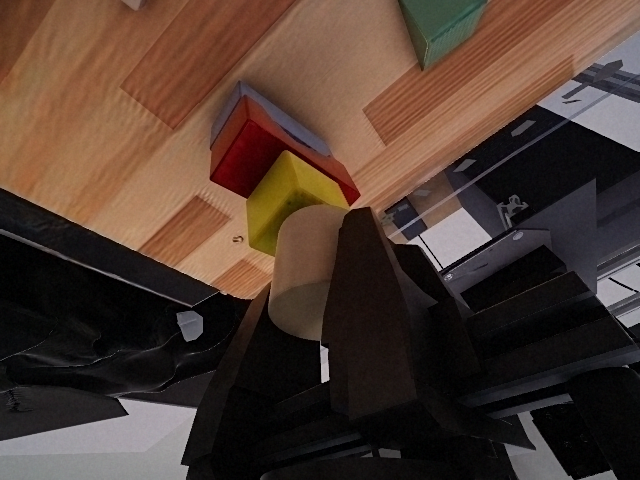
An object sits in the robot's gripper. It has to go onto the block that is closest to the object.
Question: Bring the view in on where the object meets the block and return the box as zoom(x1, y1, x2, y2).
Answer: zoom(190, 110, 420, 340)
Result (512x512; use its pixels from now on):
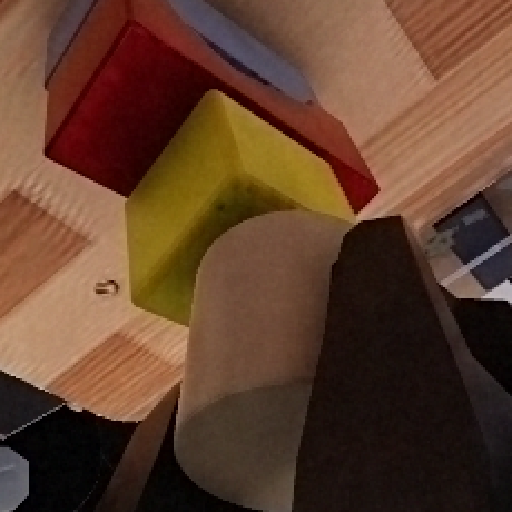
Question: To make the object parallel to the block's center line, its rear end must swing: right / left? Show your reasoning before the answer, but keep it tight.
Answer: Leading end at (295, 287)
20 mm back along its center line: (297, 396)
If it were straight, that would be at (330, 392)
The difference has a component of 32.9 px left
At about 7.91 px/mm, that's 32.9 / 7.91 = 4.2 mm
Its rear end leans asin(4.2 / 20) = 12° that way, so its leading end points right
So: right
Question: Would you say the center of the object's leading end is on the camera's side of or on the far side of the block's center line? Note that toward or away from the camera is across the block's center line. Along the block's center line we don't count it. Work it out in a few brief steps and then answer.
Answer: Leading end at (295, 287), block at (254, 283)
Gap along the axis ≈ 7.3 mm
Pushed straight on, it lands at (284, 256)
Its miss has a component of 17.4 px towards the camera
Scale that way ≈ 4.65 px/mm
Offset = 17.4 / 4.65 = 3.7 mm
So: camera's side
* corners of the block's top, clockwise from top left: (235, 178), (376, 257), (269, 363), (128, 310)
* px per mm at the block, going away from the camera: 4.5
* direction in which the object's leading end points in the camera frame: [-0.01, -0.69, 0.73]
